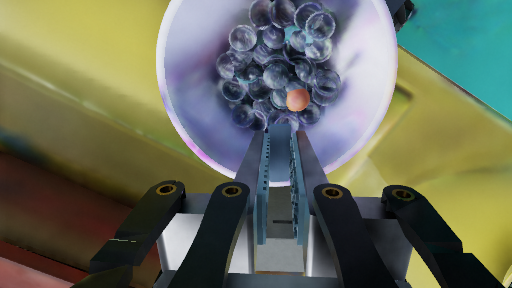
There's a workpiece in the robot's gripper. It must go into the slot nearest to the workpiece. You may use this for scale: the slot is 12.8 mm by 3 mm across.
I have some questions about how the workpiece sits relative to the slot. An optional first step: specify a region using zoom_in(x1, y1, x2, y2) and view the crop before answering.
zoom_in(170, 80, 340, 250)
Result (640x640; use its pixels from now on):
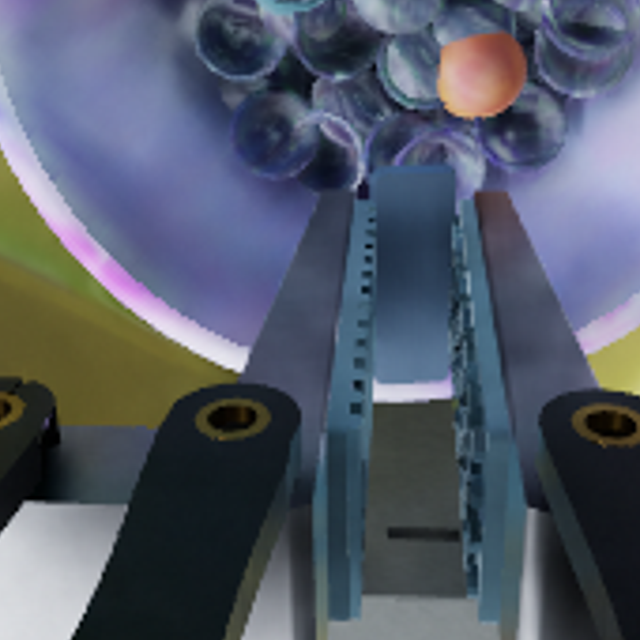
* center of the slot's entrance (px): (423, 534)
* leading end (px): (410, 381)
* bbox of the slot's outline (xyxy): [385, 527, 460, 540]
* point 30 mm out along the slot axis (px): (431, 383)
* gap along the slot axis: 34.5 mm
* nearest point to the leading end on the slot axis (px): (432, 358)
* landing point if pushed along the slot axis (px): (403, 561)

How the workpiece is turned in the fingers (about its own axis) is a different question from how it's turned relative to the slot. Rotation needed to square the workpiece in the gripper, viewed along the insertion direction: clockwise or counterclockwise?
Clockwise

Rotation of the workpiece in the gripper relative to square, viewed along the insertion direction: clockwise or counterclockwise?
Counterclockwise

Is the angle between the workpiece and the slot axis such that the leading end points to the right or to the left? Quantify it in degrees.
1 degree right

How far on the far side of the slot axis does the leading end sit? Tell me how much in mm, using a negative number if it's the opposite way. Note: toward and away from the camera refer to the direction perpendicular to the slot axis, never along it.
-7.1

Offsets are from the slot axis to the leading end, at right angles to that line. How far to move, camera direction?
7.1 mm away from the camera.

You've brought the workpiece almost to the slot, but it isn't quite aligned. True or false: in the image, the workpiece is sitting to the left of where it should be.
True
